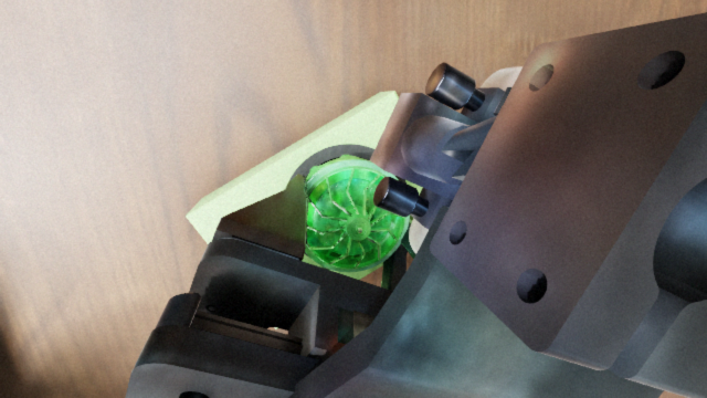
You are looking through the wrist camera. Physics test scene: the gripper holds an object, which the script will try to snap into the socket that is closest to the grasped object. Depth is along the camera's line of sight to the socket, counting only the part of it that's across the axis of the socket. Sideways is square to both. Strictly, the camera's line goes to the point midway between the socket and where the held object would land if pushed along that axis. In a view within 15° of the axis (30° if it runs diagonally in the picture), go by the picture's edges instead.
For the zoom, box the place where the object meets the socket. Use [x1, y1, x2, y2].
[270, 110, 490, 330]
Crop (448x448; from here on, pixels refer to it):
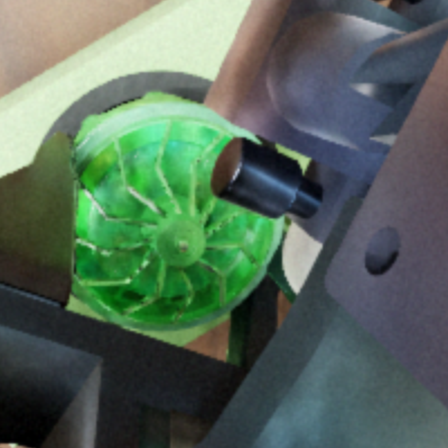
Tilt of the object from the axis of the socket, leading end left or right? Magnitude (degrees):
left, 1.1°
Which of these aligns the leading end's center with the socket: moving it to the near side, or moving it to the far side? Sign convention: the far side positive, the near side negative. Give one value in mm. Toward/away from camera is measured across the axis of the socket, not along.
3.0
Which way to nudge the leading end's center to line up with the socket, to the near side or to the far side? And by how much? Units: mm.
far side, 3.0 mm
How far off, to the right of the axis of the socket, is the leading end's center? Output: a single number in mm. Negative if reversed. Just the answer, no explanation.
-0.1
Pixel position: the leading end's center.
(154, 194)
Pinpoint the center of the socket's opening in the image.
(158, 201)
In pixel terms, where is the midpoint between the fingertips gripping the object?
(162, 197)
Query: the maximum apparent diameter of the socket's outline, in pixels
214 px
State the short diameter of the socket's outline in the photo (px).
201 px
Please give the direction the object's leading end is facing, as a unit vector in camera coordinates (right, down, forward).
[-0.17, -0.27, 0.95]
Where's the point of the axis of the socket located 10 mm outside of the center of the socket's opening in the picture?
(165, 214)
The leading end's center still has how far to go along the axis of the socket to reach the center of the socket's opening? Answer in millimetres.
2.1 mm
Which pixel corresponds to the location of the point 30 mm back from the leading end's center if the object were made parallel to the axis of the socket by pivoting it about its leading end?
(175, 237)
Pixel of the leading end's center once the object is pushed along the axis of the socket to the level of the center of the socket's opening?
(153, 191)
